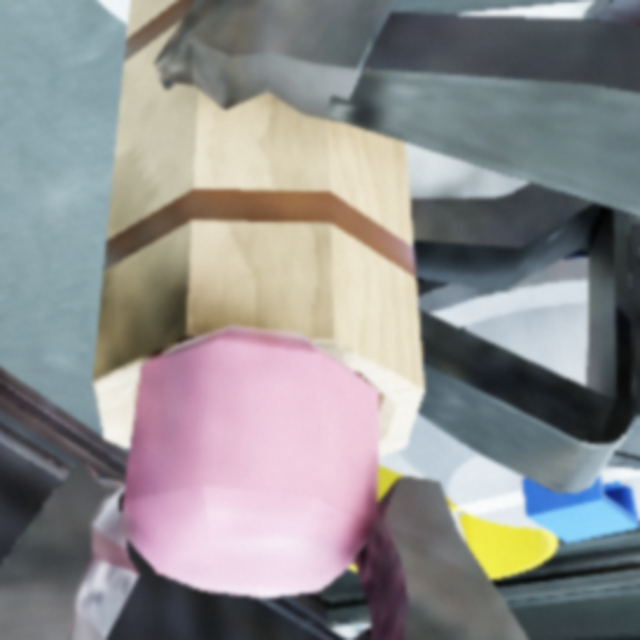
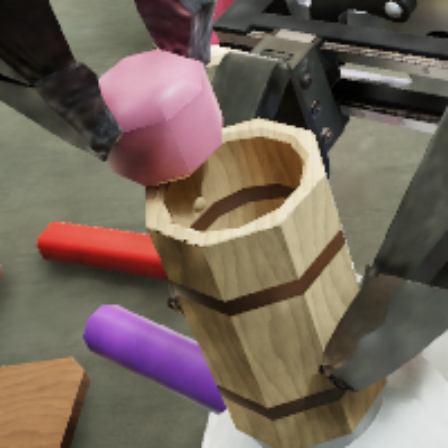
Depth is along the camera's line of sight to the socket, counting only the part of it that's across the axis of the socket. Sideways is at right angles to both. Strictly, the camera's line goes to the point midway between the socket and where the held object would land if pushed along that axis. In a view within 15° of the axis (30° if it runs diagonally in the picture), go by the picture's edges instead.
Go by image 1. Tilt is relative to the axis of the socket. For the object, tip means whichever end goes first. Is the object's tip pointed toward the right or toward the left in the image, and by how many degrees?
Toward the right, 3.5°
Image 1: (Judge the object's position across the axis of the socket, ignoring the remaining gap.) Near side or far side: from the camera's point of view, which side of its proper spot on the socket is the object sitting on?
Near side
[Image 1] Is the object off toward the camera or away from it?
toward
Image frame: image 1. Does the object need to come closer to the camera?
No.
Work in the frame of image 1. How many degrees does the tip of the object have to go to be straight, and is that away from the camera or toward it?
2.5°, away from the camera
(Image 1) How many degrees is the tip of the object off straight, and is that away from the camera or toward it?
2.5°, toward the camera
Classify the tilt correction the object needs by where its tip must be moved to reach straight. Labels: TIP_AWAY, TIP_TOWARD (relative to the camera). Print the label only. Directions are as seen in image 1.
TIP_AWAY
